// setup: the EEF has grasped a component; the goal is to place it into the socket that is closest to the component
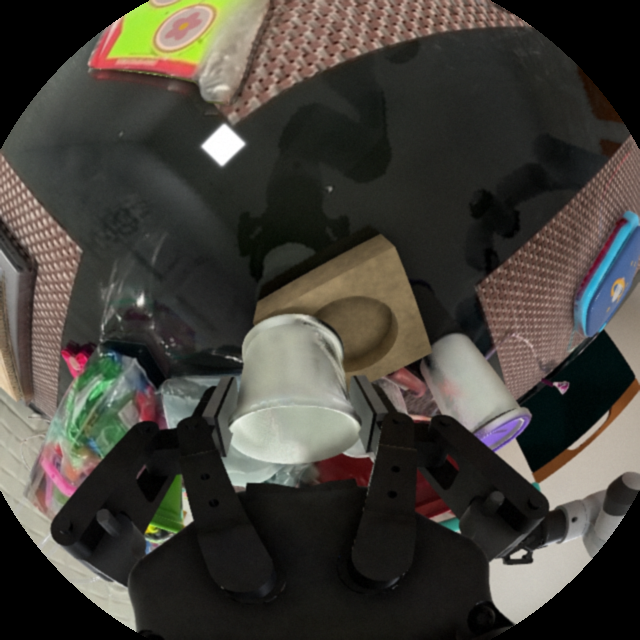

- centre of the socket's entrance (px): (351, 338)
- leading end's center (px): (293, 353)
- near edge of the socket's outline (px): (348, 296)
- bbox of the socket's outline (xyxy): [301, 296, 397, 372]
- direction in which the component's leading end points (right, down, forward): [-0.08, -0.60, 0.80]
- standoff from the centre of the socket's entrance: 7.1 mm
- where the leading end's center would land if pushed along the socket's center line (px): (292, 346)
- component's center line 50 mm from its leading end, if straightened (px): (295, 420)
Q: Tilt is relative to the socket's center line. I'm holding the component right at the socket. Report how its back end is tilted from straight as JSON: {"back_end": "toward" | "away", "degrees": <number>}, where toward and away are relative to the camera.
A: {"back_end": "away", "degrees": 2}
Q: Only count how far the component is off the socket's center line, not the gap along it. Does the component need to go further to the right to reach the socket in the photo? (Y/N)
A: Y
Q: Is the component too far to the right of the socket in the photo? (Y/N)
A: N
